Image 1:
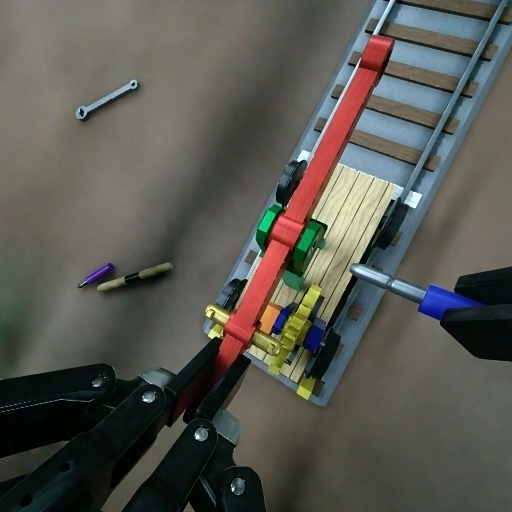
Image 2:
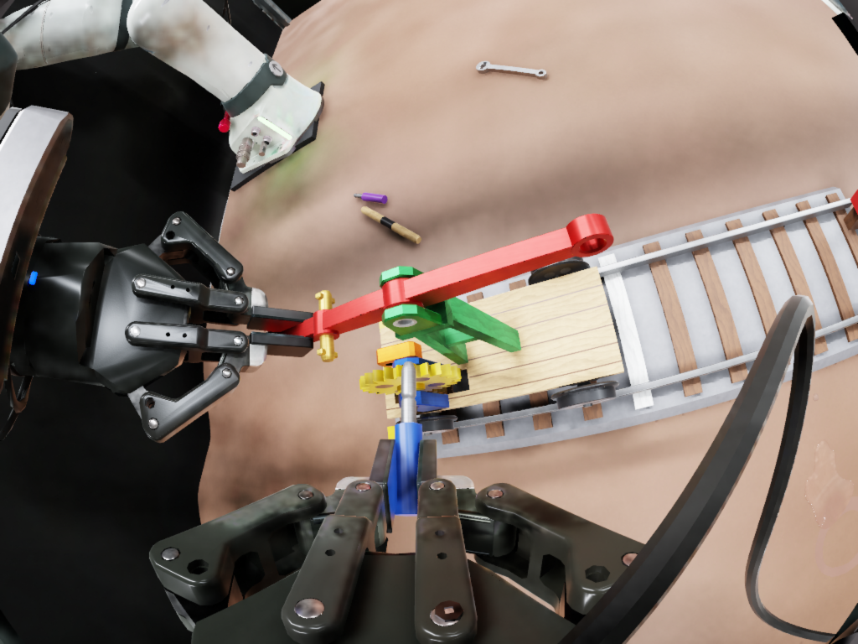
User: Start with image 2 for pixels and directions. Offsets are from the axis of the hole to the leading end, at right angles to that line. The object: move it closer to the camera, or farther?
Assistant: Closer
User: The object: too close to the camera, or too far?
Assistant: Too far
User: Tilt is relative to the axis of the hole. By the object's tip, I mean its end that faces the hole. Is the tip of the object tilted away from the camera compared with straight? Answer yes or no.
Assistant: yes
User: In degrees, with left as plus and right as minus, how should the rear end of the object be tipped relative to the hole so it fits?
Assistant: -5°
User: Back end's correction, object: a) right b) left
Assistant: a
